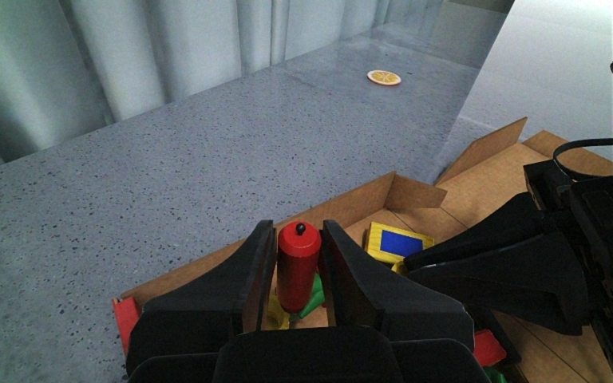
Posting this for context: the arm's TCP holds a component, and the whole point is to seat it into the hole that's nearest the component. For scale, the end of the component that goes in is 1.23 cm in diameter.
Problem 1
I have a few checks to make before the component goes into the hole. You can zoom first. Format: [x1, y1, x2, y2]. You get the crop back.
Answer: [240, 230, 370, 360]
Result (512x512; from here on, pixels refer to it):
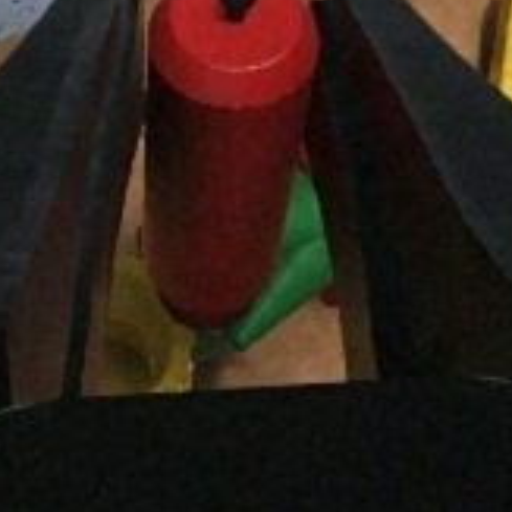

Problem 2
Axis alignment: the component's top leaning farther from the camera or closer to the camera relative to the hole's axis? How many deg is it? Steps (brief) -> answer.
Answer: If it were straight, the component would be seen about 26° from end-on
It's seen about 26° from end-on
Its top leans 26 - 26 = 0°
Answer: 0°

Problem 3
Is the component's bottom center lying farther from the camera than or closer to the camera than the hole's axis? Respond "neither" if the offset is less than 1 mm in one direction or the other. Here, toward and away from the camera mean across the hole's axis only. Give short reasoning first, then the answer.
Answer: Bottom at [206, 288], hole at [104, 338]
Gap along the axis ≈ 16.0 mm
Pushed straight in, it lands at [200, 344]
Its miss has a component of 4.6 px closer to the camera
Scale that way ≈ 7.58 px/mm
Offset = 4.6 / 7.58 = 0.6 mm
Answer: neither

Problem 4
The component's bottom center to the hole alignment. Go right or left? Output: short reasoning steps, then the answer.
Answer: Bottom at [206, 288], hole at [104, 338]
Gap along the axis ≈ 16.0 mm
Pushed straight in, it lands at [200, 344]
Its miss has a component of 95.4 px right
Scale that way ≈ 7.6 px/mm
Offset = 95.4 / 7.6 = 12.6 mm
Answer: Left
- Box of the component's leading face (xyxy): [157, 242, 255, 337]
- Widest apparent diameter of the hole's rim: 146 px
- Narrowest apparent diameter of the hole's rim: 136 px
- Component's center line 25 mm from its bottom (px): [218, 179]
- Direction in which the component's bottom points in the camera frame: [-0.08, 0.73, 0.68]
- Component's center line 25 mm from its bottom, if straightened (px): [219, 180]
